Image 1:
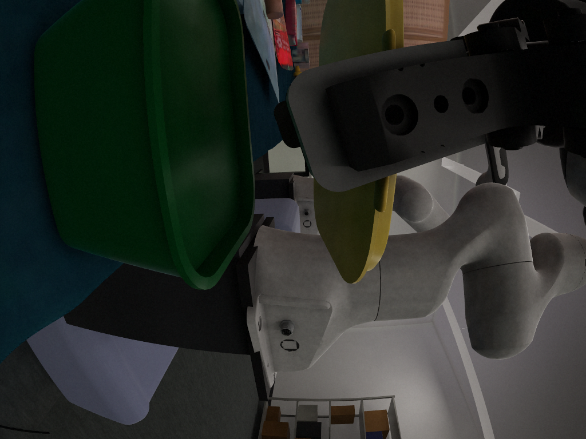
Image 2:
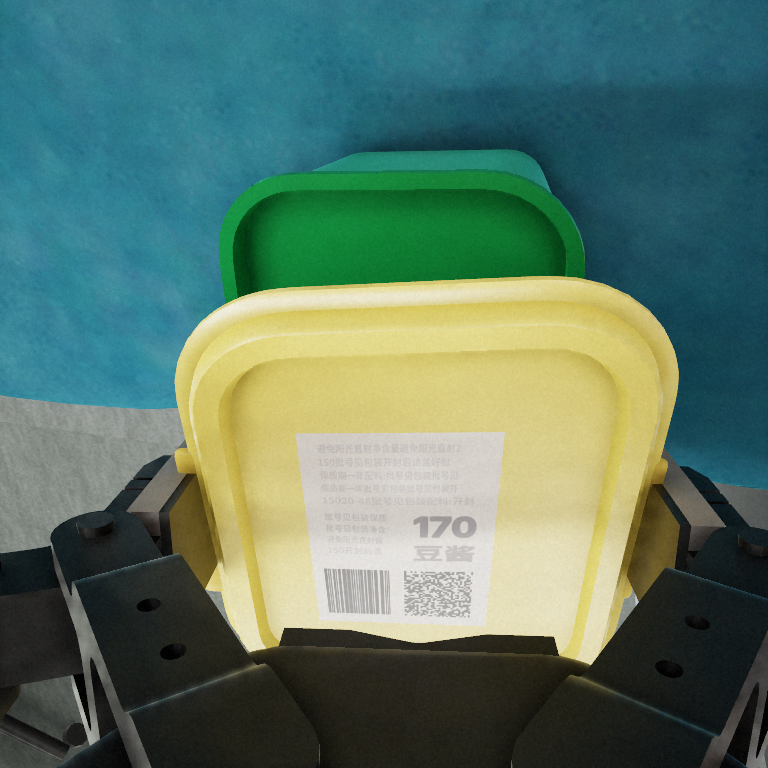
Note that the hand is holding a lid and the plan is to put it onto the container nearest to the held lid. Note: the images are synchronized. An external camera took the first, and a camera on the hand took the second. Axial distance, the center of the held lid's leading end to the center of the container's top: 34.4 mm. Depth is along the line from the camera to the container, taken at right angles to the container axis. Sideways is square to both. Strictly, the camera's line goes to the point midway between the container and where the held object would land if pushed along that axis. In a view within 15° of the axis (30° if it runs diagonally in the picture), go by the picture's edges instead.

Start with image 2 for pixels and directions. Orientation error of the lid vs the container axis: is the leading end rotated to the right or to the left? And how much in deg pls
11 degrees left
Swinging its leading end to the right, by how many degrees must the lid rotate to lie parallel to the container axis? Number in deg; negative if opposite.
11
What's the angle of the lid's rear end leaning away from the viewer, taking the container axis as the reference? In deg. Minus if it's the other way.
2
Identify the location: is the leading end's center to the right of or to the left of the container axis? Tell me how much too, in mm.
12.0 mm right
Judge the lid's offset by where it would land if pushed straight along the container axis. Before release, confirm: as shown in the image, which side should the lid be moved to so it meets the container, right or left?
Left
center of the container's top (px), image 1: [219, 106]
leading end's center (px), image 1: [336, 110]
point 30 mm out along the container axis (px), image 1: [323, 98]
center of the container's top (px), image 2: [394, 389]
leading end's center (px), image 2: [417, 516]
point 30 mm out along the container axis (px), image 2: [358, 477]
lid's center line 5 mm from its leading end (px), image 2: [416, 538]
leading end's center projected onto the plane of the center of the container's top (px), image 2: [447, 407]
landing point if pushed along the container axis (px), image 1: [232, 117]
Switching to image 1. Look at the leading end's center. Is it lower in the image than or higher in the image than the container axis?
lower
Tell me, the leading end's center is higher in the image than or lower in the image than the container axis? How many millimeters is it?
3.7 mm lower
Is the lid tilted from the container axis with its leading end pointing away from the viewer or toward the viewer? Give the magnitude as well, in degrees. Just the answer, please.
10 degrees toward
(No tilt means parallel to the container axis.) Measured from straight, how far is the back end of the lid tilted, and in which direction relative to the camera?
10°, away from the camera
